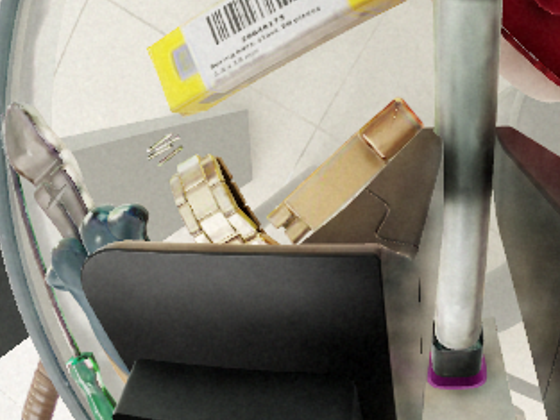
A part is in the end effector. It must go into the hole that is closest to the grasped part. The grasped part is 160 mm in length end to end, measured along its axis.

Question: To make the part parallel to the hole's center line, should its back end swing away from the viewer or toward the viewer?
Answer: Away
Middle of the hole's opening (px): (456, 367)
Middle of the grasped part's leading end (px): (456, 361)
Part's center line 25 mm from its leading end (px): (458, 307)
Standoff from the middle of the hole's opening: 0.9 mm
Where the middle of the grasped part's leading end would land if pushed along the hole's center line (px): (456, 362)
